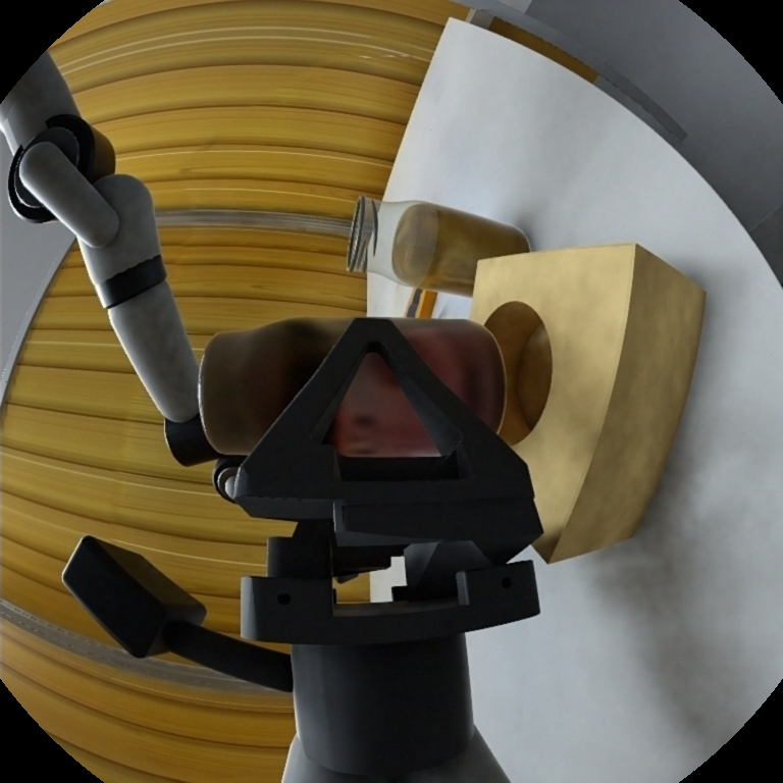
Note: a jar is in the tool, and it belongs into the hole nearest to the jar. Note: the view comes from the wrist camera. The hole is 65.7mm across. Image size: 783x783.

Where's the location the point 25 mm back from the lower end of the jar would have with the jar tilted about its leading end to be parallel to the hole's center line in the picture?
(430, 383)
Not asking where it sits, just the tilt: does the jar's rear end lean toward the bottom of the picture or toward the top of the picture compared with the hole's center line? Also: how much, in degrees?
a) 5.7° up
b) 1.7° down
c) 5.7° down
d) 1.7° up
c
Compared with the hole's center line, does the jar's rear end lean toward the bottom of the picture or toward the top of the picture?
down
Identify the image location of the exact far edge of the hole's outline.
(470, 371)
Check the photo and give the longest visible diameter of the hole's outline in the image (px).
146
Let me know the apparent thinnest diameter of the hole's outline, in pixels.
81
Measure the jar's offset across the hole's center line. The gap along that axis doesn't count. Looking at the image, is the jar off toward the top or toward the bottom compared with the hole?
It's off toward the bottom of the image.
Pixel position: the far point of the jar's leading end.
(456, 383)
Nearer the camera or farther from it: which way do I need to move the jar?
Nearer the camera.
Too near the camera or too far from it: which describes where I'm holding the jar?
Too far from it.
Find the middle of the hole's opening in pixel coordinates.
(504, 373)
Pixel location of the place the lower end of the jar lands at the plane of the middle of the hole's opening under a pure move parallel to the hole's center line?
(488, 388)
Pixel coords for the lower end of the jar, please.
(479, 387)
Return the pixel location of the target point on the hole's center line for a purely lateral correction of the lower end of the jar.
(493, 372)
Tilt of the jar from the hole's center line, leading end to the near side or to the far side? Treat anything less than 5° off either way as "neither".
neither
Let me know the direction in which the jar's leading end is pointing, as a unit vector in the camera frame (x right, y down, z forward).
[0.98, -0.02, 0.19]
